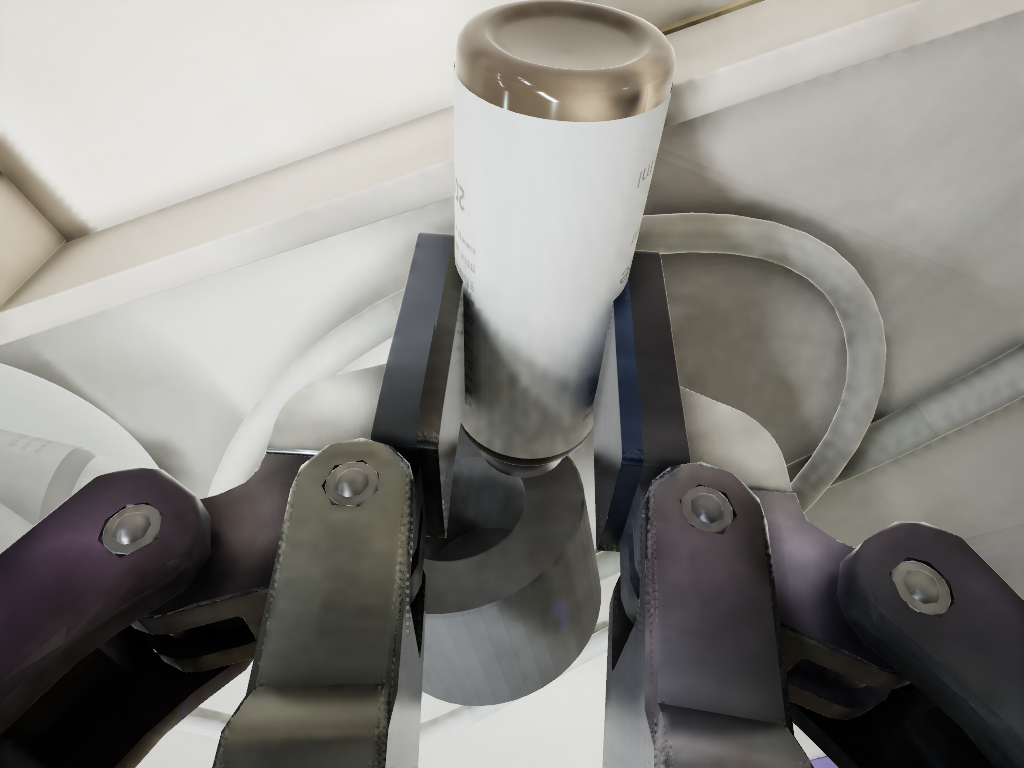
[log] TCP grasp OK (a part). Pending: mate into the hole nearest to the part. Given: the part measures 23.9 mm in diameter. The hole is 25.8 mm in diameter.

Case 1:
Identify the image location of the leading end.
[521, 440]
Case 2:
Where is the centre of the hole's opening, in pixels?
[459, 505]
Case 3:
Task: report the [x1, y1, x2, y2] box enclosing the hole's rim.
[393, 457, 525, 561]
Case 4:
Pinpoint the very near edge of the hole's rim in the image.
[471, 557]
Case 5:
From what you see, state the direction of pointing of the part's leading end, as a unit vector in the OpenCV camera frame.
[-0.06, 0.67, 0.74]
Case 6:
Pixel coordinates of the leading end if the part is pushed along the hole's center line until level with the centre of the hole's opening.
[532, 485]
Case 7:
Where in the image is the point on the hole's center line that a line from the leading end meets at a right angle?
[443, 461]
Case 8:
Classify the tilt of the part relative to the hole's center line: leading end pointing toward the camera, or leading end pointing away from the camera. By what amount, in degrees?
Away, 13°
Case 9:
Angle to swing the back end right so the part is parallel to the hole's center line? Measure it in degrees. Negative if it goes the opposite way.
-11
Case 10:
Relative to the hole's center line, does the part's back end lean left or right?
Right
